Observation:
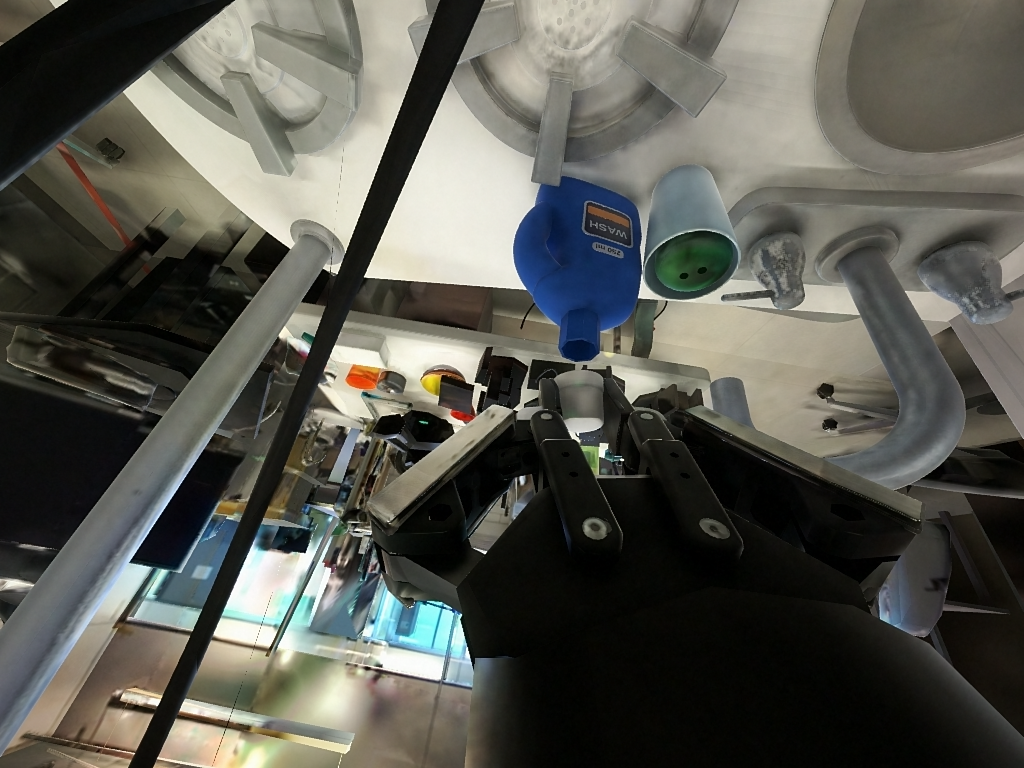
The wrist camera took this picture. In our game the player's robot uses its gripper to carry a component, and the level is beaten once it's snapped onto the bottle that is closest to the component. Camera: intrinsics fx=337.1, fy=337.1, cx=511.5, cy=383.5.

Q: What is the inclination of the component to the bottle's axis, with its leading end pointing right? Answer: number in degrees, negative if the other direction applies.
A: -7

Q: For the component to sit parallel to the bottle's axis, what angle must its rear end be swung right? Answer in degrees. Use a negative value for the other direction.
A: -7

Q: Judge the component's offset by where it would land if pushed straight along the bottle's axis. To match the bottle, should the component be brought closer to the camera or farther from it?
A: Closer

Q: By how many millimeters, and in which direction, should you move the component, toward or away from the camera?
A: 10.2 mm toward the camera

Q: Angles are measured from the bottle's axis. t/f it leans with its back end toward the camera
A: false

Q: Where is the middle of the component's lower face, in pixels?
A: (577, 382)

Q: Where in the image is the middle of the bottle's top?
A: (578, 350)

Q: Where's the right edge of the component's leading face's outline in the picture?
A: (603, 381)

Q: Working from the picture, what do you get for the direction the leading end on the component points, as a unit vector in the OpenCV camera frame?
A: [0.02, -0.89, 0.46]

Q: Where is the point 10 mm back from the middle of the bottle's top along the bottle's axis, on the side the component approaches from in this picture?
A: (577, 367)

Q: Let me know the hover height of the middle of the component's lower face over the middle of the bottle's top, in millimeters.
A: 12.1

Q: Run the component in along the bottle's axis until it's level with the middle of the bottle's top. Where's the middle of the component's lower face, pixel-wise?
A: (578, 362)
